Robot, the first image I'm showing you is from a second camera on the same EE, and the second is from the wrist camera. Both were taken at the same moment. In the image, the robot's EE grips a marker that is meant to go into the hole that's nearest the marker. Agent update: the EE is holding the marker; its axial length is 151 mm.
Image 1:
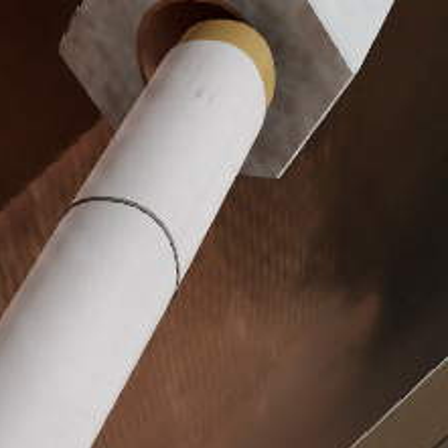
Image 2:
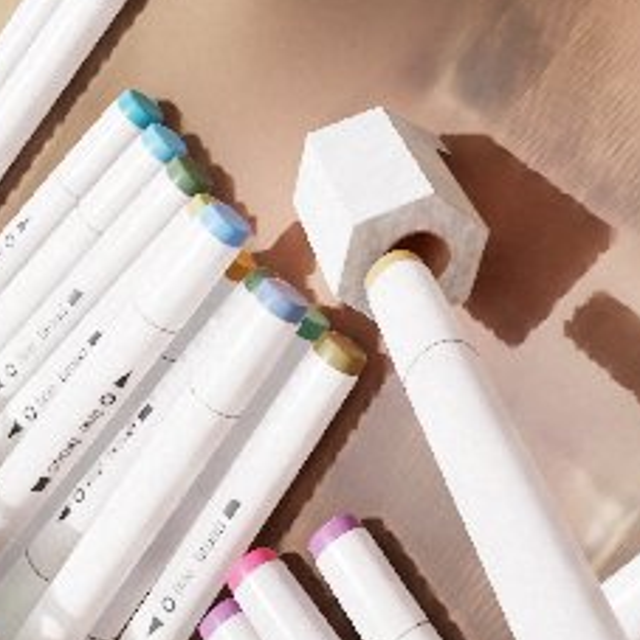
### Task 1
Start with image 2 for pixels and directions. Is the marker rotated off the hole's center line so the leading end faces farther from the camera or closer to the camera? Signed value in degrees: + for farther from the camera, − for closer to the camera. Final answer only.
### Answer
0
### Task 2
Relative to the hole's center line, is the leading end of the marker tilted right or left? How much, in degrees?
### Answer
1° right
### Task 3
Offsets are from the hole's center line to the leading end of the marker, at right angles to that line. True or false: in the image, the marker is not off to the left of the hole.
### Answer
False
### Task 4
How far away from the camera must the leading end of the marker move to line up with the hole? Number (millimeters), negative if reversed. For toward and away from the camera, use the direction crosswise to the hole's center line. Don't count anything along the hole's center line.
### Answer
3.9
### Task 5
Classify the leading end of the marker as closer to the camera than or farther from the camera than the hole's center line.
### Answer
Closer
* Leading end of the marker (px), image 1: [227, 67]
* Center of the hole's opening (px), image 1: [198, 62]
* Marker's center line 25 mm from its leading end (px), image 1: [154, 194]
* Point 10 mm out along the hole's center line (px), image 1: [170, 110]
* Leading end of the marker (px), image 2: [393, 274]
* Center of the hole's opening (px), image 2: [413, 264]
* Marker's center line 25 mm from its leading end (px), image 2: [425, 338]
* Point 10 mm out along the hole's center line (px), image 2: [426, 287]
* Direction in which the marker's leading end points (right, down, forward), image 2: [-0.37, -0.54, 0.75]
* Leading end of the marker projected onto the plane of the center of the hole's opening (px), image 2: [387, 262]
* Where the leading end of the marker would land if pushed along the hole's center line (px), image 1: [241, 43]
